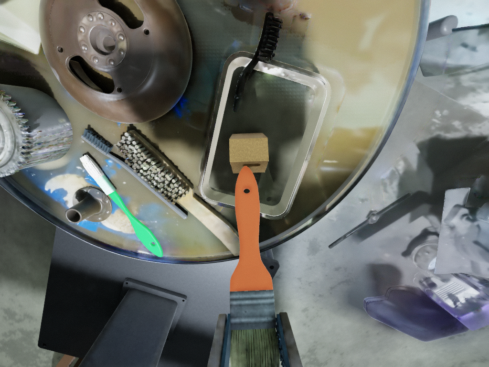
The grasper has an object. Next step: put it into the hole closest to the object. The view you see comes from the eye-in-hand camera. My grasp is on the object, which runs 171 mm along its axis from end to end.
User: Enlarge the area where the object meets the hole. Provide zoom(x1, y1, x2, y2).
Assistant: zoom(200, 140, 300, 240)
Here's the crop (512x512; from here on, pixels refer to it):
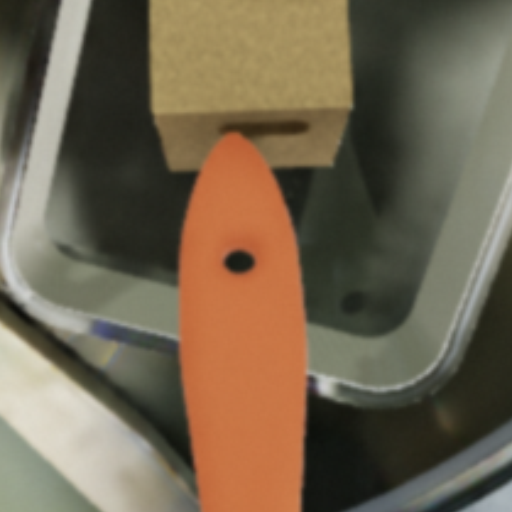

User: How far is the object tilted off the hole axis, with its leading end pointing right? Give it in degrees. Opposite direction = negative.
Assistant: -1

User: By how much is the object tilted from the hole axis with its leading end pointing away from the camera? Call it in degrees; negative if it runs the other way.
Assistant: 11

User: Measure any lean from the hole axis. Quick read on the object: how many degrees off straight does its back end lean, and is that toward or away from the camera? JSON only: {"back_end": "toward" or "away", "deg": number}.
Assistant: {"back_end": "toward", "deg": 11}

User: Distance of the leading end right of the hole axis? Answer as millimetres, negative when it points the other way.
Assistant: -6

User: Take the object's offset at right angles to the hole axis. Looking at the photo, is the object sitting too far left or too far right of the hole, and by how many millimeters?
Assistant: Too far left, 6 mm

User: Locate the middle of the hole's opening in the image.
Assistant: (264, 129)

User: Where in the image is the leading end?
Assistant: (233, 137)

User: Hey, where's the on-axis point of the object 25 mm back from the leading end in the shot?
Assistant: (239, 256)

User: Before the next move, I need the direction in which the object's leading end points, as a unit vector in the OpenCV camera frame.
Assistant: [-0.04, -0.93, 0.37]

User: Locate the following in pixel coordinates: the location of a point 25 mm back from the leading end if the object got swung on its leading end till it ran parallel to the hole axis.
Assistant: (237, 263)

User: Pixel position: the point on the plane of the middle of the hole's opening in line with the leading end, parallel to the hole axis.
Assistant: (233, 130)

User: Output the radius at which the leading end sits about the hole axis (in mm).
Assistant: 6
